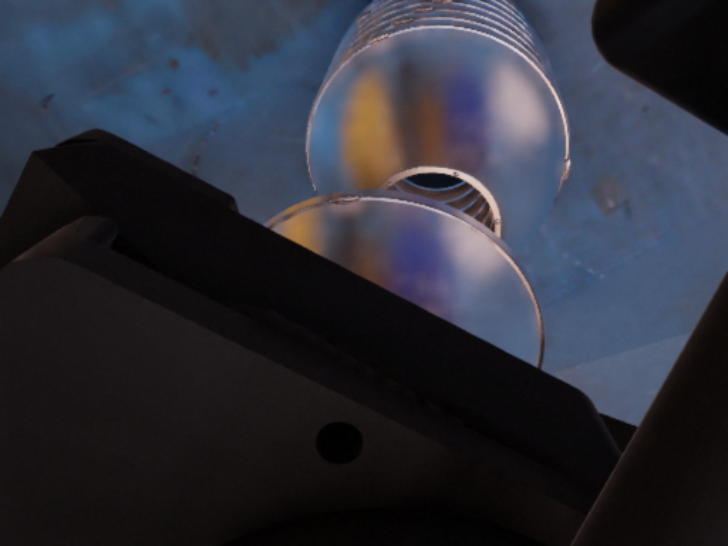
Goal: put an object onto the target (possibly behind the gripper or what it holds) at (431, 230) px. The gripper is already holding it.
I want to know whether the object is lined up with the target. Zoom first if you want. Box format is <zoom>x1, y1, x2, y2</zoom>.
<zoom>70, 50, 520, 500</zoom>
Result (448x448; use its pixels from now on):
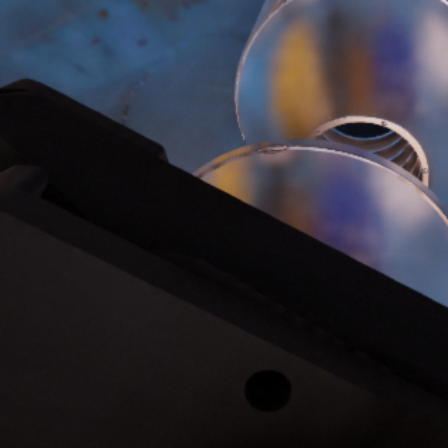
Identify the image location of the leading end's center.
(307, 285)
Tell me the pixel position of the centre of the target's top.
(359, 179)
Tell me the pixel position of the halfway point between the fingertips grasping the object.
(305, 291)
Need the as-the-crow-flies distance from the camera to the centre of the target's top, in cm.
18.3 cm
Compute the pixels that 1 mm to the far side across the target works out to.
3.9
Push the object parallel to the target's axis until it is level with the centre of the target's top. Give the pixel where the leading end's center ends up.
(313, 241)
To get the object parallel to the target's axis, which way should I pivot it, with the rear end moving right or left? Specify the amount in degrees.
right, 2°
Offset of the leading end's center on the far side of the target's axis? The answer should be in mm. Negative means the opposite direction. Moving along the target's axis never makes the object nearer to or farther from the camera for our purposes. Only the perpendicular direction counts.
18
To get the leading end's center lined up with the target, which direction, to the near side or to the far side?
near side
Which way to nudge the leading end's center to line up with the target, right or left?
right
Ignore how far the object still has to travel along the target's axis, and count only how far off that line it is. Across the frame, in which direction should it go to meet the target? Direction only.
right
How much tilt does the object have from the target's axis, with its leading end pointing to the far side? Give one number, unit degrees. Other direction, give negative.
1
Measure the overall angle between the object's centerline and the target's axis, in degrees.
2°
